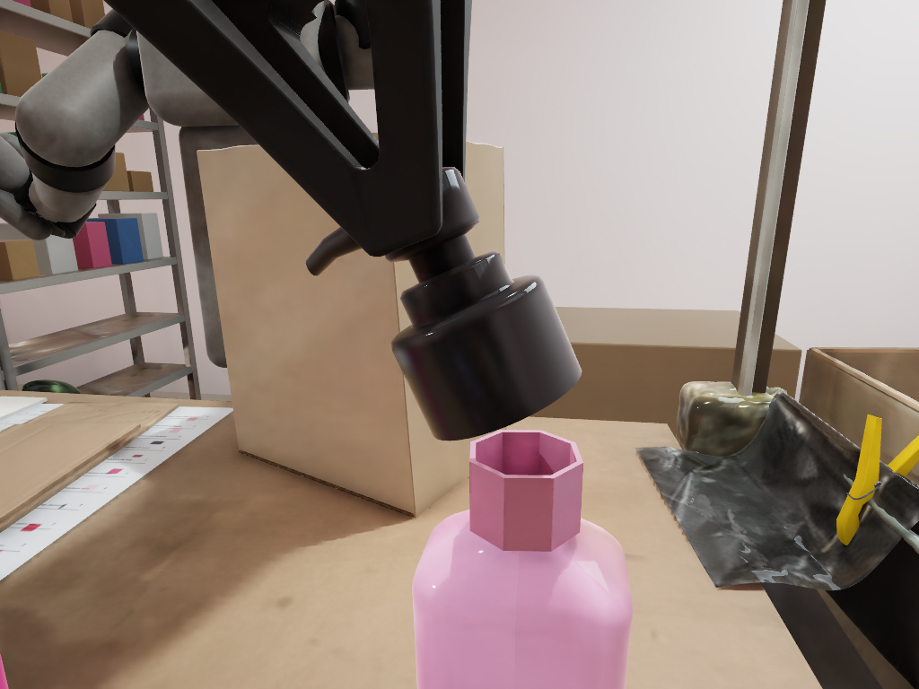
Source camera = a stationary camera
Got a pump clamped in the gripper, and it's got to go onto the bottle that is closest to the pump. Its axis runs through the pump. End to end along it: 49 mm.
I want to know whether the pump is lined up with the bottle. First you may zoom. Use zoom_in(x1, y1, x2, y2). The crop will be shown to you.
zoom_in(230, 90, 800, 660)
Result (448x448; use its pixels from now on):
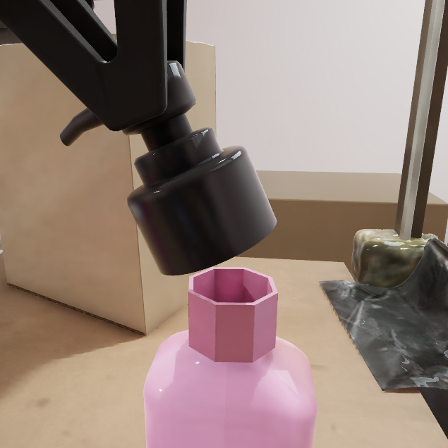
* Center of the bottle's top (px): (231, 284)
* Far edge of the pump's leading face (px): (218, 225)
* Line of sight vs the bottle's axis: 64 degrees
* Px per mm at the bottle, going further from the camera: 1.4
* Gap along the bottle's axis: 19.8 mm
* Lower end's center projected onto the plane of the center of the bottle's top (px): (215, 307)
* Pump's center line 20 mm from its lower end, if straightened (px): (217, 172)
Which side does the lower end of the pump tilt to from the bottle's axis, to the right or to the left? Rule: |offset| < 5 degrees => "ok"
Right
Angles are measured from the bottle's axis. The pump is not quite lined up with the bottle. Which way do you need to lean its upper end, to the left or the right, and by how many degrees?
To the right, 24°
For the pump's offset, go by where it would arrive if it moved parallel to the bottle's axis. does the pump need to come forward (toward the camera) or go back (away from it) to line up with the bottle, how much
back, 15.5 mm
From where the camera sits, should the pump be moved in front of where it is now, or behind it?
behind
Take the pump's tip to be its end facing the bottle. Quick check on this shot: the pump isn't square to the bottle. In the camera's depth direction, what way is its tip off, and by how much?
Toward the camera, 2°
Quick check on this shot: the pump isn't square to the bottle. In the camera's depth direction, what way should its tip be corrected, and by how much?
Away from the camera, 2°
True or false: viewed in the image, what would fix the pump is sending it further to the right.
True
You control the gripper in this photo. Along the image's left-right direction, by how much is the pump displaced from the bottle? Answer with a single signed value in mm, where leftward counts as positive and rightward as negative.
+4.7 mm
